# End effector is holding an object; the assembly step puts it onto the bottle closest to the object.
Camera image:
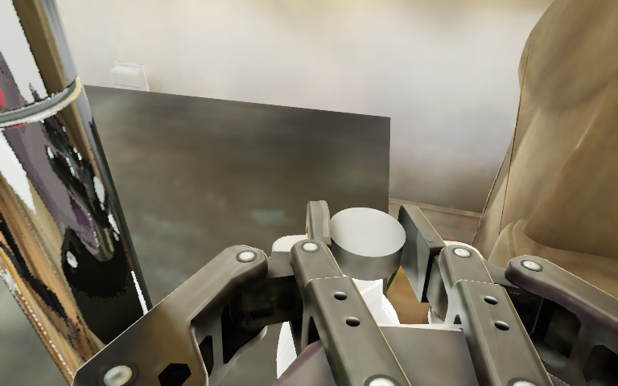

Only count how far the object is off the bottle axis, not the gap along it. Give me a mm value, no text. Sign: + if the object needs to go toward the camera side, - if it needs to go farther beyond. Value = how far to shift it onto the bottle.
7
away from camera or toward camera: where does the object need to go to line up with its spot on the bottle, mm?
toward camera, 7 mm
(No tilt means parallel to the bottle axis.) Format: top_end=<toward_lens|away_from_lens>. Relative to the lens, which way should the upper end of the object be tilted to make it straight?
top_end=toward_lens
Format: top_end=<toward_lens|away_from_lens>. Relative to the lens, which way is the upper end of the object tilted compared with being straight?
top_end=away_from_lens
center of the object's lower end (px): [362, 253]
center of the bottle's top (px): [352, 269]
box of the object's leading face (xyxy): [325, 230, 399, 280]
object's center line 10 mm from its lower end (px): [366, 234]
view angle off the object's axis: 49°
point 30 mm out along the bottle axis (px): [360, 211]
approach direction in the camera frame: [-0.03, 0.78, 0.62]
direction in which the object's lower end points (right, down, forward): [-0.06, 0.83, 0.56]
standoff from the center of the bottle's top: 2 mm
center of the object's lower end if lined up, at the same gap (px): [353, 265]
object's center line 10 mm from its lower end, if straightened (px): [365, 235]
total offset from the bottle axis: 8 mm
